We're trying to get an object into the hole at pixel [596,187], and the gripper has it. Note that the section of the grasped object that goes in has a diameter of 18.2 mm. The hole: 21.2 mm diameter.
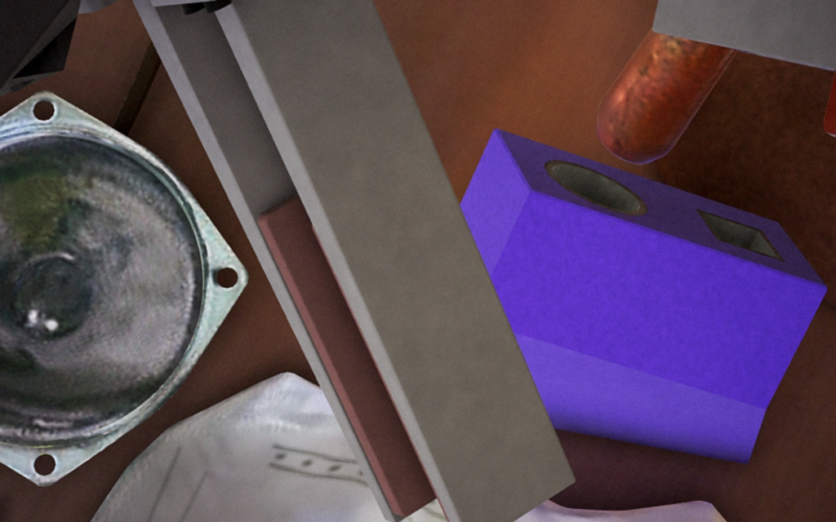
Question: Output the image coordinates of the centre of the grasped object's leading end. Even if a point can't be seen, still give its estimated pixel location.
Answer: (620, 148)
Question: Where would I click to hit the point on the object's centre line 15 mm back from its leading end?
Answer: (657, 94)
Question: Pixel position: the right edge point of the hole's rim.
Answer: (639, 207)
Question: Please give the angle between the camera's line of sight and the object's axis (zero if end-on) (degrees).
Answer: 67.9
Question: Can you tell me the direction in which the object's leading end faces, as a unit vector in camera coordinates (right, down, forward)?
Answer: [-0.49, 0.74, 0.45]
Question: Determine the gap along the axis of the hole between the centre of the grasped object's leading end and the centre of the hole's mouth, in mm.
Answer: 15.6
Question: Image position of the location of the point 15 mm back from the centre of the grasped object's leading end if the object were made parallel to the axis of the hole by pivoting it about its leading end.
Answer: (649, 86)
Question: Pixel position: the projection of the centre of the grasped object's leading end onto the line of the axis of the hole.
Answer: (624, 126)
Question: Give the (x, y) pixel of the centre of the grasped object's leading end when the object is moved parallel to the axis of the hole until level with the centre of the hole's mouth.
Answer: (590, 211)
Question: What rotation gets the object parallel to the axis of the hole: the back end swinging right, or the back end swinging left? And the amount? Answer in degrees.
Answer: 8.9 deg left
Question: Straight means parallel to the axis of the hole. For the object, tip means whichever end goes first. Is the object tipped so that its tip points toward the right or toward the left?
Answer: Its tip points toward the left.
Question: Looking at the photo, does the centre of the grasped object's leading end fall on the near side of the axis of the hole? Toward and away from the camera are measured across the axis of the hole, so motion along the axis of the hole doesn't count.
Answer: yes
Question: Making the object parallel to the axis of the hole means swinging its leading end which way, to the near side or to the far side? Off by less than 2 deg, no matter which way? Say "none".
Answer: near side
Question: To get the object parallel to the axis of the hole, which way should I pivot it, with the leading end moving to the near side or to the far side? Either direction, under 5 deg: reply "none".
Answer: near side
